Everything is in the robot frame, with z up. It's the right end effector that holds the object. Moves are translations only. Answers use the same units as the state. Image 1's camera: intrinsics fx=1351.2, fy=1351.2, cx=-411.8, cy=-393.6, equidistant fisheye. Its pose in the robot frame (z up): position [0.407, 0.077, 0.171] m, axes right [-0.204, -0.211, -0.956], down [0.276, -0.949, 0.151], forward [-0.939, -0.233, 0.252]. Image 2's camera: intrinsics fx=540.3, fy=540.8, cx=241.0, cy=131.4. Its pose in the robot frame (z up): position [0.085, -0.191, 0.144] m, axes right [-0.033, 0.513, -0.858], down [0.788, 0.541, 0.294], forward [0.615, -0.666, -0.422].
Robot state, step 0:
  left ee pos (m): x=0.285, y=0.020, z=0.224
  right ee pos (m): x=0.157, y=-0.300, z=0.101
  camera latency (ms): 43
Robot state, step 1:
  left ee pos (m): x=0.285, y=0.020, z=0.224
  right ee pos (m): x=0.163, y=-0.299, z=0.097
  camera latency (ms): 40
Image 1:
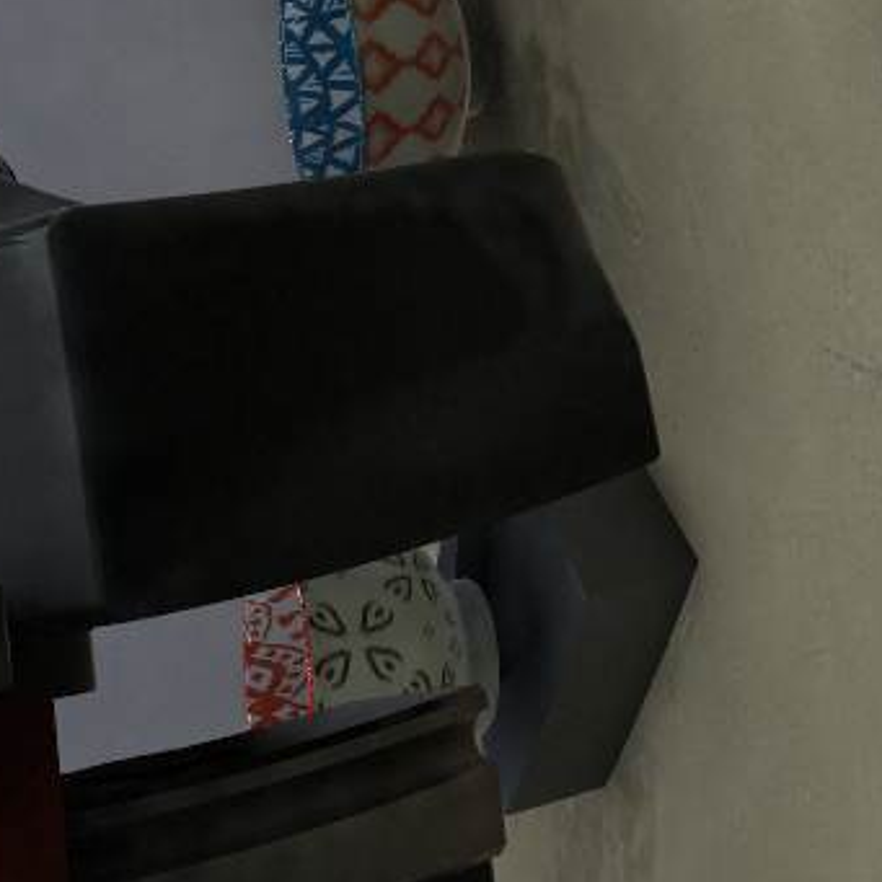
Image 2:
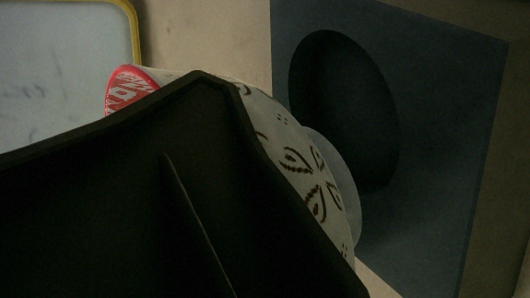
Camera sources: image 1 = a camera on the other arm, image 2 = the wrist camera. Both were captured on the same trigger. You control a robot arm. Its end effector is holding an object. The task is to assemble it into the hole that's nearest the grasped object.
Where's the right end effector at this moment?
x=0.163, y=-0.299, z=0.097
